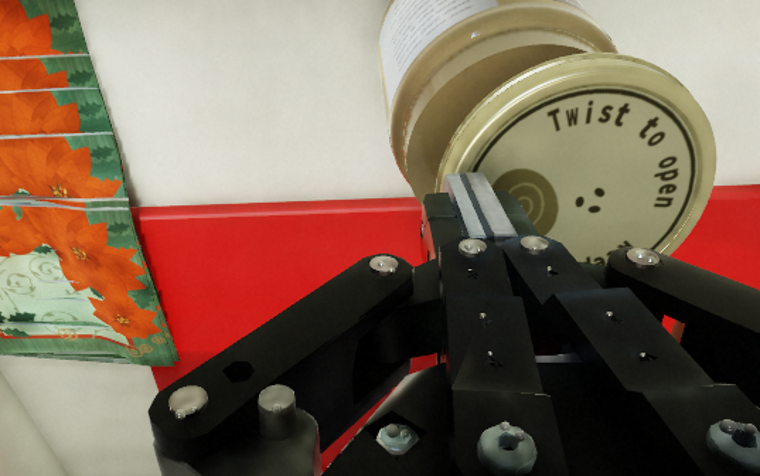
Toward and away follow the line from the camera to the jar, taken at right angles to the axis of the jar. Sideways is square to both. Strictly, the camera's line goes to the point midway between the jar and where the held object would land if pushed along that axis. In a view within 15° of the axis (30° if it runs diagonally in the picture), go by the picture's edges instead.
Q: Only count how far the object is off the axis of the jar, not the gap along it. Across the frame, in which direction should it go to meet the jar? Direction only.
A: left
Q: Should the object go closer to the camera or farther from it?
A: Closer
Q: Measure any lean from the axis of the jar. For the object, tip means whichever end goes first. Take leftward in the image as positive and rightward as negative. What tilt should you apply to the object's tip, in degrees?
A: -5°
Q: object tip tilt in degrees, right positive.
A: -5
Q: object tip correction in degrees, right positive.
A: 5
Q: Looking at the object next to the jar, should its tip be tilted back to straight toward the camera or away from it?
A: Its tip should be tilted back toward the camera.
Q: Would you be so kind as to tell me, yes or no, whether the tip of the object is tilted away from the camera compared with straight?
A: Yes
